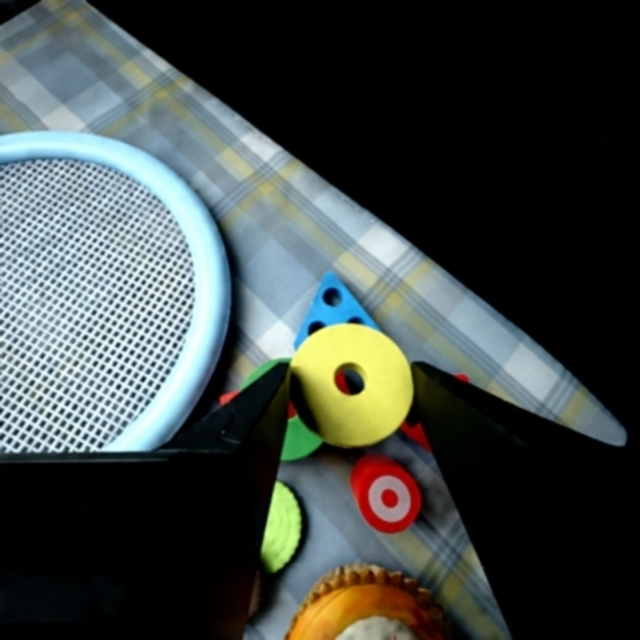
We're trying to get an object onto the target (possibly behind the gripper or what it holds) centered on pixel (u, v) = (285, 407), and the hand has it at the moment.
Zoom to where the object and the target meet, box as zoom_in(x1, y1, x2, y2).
zoom_in(230, 230, 530, 530)
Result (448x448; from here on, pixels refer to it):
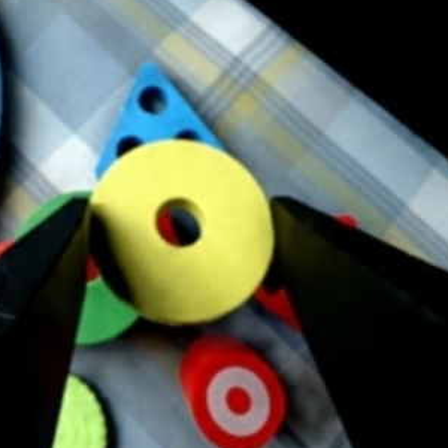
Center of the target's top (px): (83, 264)
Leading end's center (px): (177, 231)
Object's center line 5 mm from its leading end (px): (179, 225)
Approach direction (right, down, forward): [-0.02, 0.25, 0.97]
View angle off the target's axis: 5°
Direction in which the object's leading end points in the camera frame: [-0.02, 0.48, 0.88]
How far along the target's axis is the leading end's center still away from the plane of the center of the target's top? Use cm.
Hard to tell from nearly end-on: probably 1.20 to 2.70 cm. A look from the side would settle it.
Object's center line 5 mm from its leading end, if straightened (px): (179, 230)
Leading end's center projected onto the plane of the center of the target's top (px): (168, 235)
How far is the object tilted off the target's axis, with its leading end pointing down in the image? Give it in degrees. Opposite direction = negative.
14
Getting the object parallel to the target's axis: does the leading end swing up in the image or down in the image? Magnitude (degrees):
14° up
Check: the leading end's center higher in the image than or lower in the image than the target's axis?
Higher
